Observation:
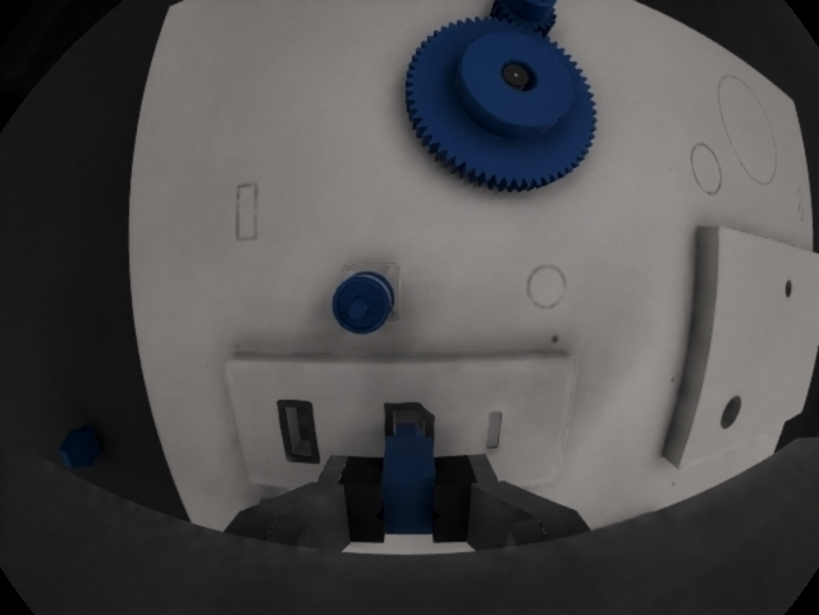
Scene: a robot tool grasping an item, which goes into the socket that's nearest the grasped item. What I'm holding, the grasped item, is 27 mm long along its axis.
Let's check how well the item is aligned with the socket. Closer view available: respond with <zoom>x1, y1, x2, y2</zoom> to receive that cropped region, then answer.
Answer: <zoom>350, 370, 490, 510</zoom>
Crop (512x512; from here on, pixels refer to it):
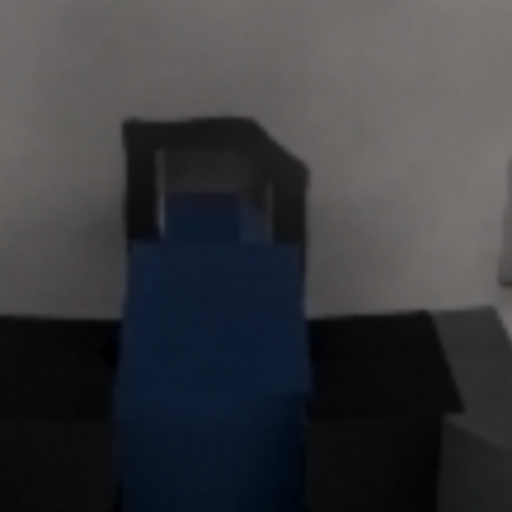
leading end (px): [213, 275]
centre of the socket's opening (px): [215, 241]
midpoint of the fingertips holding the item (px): [212, 390]
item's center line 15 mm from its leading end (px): [213, 393]
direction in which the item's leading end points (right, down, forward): [0.00, -0.22, 0.98]
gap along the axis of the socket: 6 mm
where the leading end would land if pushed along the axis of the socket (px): [213, 241]
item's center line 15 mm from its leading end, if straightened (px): [214, 382]

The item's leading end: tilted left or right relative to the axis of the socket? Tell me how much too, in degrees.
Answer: 0°

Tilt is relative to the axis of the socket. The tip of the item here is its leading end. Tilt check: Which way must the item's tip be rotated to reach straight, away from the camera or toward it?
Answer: The tip must be rotated 4° away from the camera.

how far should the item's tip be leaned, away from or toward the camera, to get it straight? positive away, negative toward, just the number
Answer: +4°
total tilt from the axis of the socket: 4°
